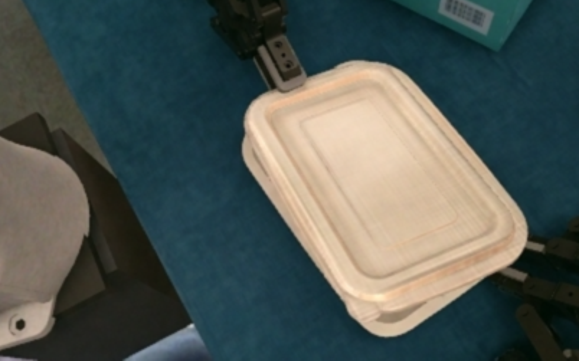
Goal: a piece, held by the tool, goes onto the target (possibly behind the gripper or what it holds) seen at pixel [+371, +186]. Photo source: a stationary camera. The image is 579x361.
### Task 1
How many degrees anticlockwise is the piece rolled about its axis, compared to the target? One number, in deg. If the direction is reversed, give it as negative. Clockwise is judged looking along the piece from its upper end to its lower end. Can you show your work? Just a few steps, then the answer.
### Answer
Across its lower end, its midline runs from [283, 203] to [459, 139]
Matched to the target, that would run from [291, 215] to [450, 129]
So it's rolled about 9° clockwise
Answer: -9

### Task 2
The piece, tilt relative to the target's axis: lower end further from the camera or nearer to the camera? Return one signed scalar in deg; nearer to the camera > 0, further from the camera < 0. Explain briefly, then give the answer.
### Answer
If it were straight, the piece would be seen about 18° from end-on
It's seen about 39° from end-on
Its upper end leans 39 - 18 = 21° further from the camera, so its lower end points nearer to the camera
Answer: 21

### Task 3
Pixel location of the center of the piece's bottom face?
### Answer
[374, 170]

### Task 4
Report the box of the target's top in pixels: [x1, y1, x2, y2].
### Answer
[243, 62, 516, 333]

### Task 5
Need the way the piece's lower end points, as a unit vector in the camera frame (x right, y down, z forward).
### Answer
[0.05, 0.66, 0.75]

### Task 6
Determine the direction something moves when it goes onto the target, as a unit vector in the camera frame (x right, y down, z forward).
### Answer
[0.18, 0.37, 0.91]

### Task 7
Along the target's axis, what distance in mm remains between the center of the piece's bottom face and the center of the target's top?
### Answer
Hard to tell at this size: roughly 8 to 57 mm. A closer look would settle it.

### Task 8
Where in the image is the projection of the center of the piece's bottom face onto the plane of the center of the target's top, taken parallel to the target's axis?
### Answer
[373, 186]
